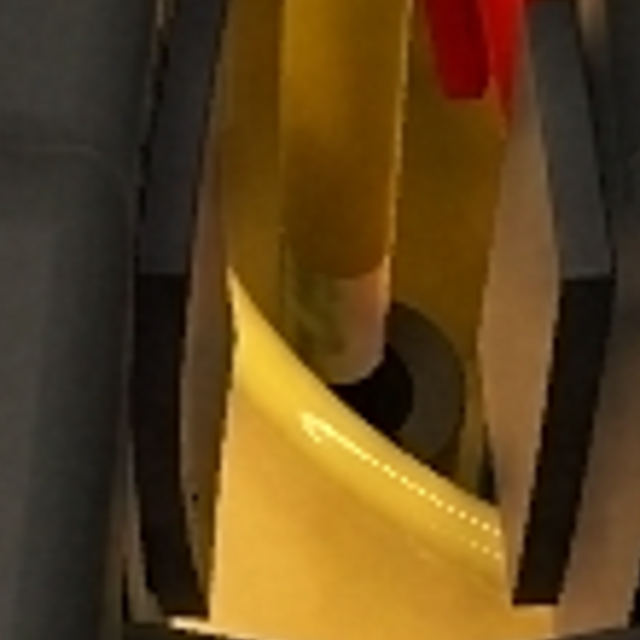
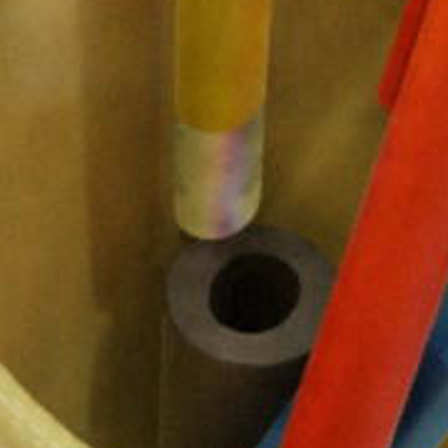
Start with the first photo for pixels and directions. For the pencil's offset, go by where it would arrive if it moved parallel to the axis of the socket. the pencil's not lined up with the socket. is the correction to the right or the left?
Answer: to the right
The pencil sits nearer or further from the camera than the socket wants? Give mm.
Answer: Nearer, 3 mm.
